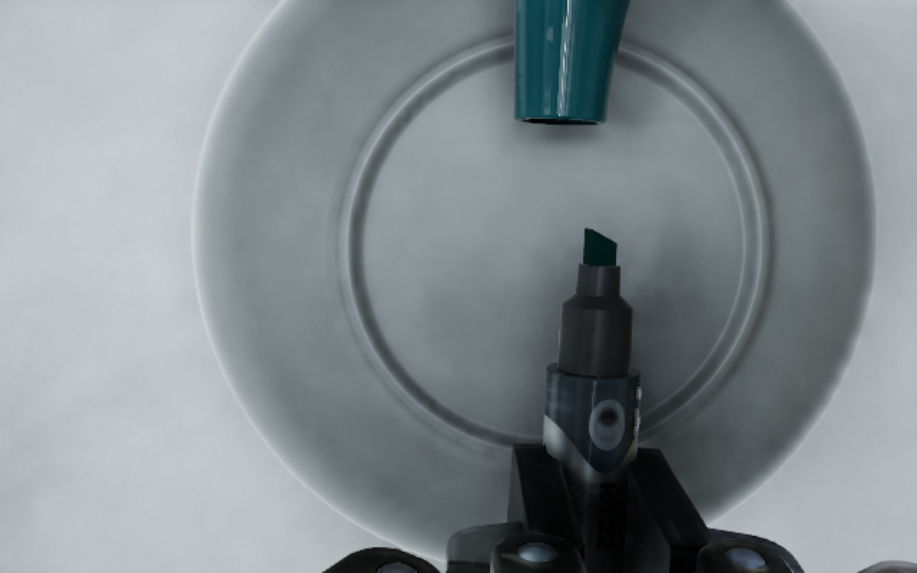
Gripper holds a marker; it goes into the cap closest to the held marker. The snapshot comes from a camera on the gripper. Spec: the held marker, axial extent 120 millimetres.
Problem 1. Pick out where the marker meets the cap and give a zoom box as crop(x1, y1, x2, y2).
crop(370, 20, 820, 470)
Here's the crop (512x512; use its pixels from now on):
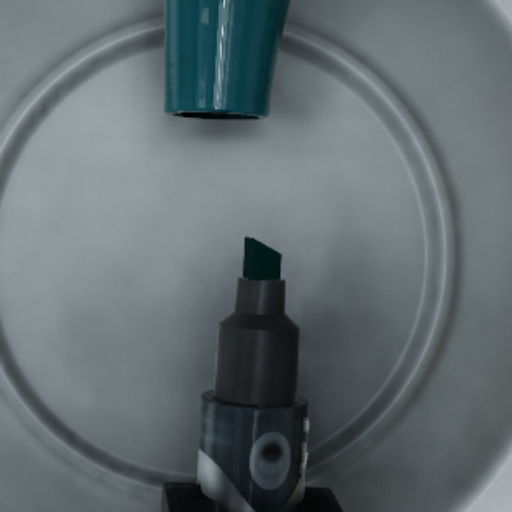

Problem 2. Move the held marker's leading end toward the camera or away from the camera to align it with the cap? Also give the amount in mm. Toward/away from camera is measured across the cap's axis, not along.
Unclear from this view: probably between 5.0 mm away and 19.0 mm away. I'd look again from closer, or from another side.
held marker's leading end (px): (258, 237)
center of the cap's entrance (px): (216, 116)
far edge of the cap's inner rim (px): (217, 119)
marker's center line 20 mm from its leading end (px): (251, 370)
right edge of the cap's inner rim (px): (260, 117)
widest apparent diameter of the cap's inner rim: 88 px
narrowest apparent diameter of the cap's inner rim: 6 px
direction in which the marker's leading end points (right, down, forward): [0.04, -0.99, -0.10]

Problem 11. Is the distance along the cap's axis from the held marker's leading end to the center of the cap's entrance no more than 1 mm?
no
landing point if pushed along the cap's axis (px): (266, 113)
